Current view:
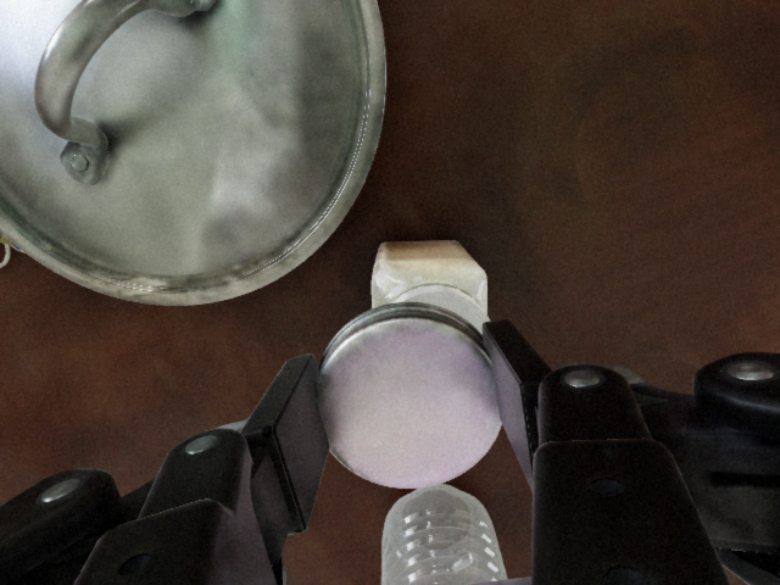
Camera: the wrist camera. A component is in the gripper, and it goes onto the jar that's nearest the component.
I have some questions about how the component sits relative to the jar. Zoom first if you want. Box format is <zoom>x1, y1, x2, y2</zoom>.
<zoom>240, 200, 580, 540</zoom>
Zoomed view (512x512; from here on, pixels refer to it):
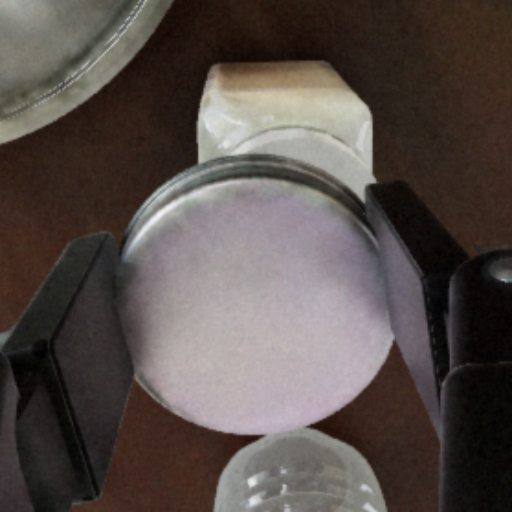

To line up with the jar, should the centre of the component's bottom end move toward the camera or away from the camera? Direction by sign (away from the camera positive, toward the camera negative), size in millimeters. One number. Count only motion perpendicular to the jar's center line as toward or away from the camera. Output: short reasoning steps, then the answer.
Leading end at x=253, y=282, jar at x=295, y=227
Gap along the axis ≈ 32.8 mm
Pushed straight on, it lands at x=248, y=213
Its miss has a component of 21.9 px toward the camera
Scale that way ≈ 4.52 px/mm
Offset = 21.9 / 4.52 = 4.8 mm
Final answer: 4.8

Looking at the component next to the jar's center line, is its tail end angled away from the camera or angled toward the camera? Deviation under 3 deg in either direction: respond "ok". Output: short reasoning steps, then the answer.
If it were straight, the component would be seen about 26° from end-on
It's seen about 27° from end-on
Its tail end leans 27 - 26 = 1° away from the camera, so its leading end points toward the camera
Final answer: ok

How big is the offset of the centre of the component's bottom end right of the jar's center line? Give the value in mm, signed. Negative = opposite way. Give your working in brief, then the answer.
Leading end at x=253, y=282, jar at x=295, y=227
Gap along the axis ≈ 32.8 mm
Pushed straight on, it lands at x=248, y=213
Its miss has a component of 44.3 px left
Scale that way ≈ 4.81 px/mm
Offset = 44.3 / 4.81 = 9.2 mm
Final answer: -9.2

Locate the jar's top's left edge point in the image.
x=203, y=241

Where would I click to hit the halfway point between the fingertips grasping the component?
x=247, y=258

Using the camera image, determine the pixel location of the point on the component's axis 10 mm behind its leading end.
x=253, y=313

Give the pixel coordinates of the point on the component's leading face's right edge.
x=390, y=263

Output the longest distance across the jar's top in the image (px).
186 px

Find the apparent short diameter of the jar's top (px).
172 px

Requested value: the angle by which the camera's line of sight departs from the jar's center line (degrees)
22 deg

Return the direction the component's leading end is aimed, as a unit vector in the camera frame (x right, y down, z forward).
[0.02, -0.26, 0.96]

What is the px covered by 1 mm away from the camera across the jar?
4.5

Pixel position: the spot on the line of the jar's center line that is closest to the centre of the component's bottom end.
x=313, y=301
